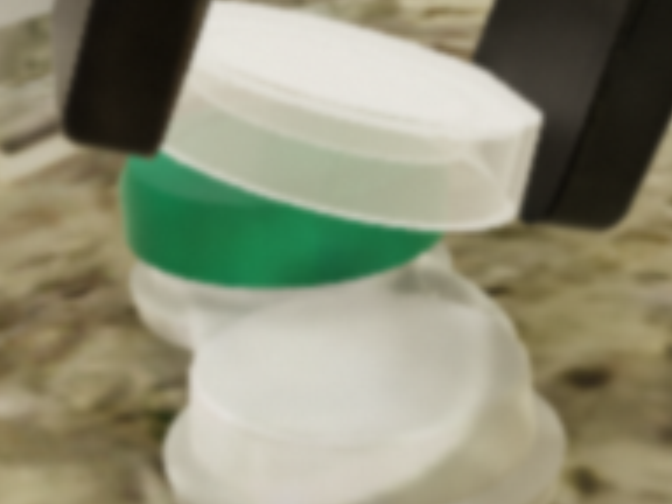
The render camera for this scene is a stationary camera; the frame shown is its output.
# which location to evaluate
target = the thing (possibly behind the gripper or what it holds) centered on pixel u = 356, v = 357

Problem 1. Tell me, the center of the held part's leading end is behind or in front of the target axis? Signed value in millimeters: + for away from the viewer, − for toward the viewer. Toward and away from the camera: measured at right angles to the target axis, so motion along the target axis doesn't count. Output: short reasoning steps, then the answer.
Lower end at (317,150), target at (356,357)
Gap along the axis ≈ 16.5 mm
Pushed straight on, it lands at (327,339)
Its miss has a component of 19.7 px away from the viewer
Scale that way ≈ 5.77 px/mm
Offset = 19.7 / 5.77 = 3.4 mm
So: 3.4

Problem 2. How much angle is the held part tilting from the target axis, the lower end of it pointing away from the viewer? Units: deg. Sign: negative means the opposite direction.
-6

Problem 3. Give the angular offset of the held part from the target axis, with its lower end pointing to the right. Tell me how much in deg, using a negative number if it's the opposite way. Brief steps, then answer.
Lower end at (317,150)
10 mm back along its center line: (351,25)
If it were straight, that would be at (310,25)
The difference has a component of 41.3 px to the right
At about 13.42 px/mm, that's 41.3 / 13.42 = 3.1 mm
Its upper end leans asin(3.1 / 10) = 18° that way, so its lower end points to the left
So: -18

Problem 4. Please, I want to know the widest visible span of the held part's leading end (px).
416 px

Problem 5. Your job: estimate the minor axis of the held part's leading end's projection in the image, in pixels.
104 px

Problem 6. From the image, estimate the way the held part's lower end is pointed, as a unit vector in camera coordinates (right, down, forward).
[-0.23, 0.91, 0.35]

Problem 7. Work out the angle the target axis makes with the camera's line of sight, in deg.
62°

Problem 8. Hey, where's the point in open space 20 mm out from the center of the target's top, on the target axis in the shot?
(346,121)
